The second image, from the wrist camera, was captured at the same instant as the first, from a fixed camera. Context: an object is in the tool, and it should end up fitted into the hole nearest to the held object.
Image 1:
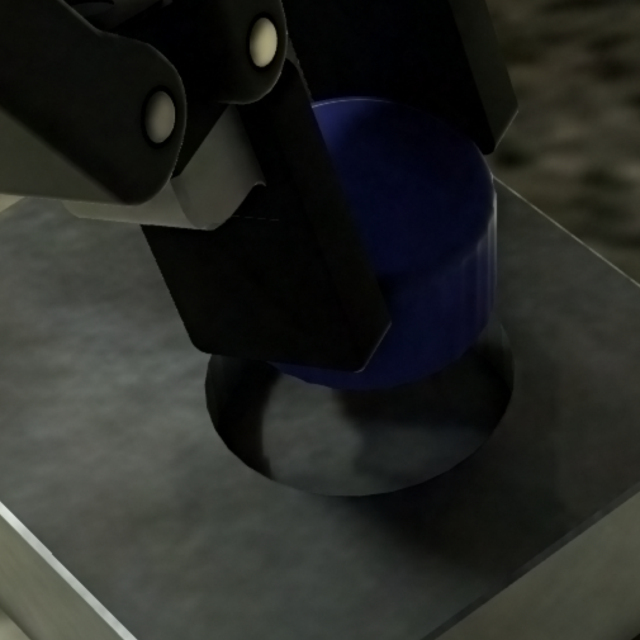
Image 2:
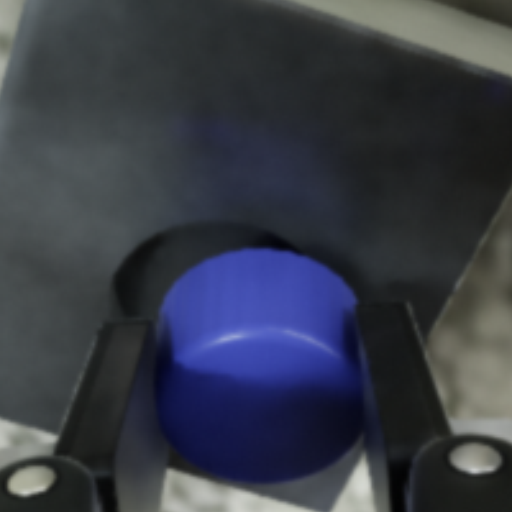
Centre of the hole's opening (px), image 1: (358, 375)
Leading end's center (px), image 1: (360, 285)
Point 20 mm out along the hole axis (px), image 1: (343, 254)
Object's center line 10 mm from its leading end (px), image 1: (359, 226)
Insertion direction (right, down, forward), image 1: [0.14, 0.66, 0.73]
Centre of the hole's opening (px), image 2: (217, 316)
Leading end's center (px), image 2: (260, 331)
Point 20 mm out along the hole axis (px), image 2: (213, 403)
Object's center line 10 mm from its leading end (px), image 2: (260, 379)
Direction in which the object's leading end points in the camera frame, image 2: [0.05, -0.50, 0.86]
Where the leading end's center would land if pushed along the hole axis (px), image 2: (259, 302)
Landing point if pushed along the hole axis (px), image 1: (365, 328)

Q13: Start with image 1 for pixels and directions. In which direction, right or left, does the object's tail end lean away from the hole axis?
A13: Right

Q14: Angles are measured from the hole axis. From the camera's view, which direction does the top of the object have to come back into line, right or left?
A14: Left

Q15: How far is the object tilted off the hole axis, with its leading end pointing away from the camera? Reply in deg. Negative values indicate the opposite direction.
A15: 3

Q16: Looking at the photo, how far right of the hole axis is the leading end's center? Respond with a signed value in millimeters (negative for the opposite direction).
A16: 1

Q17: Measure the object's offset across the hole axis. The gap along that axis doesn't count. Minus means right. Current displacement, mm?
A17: -1 mm

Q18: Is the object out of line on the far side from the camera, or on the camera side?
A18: On the far side from the camera, 7 mm.
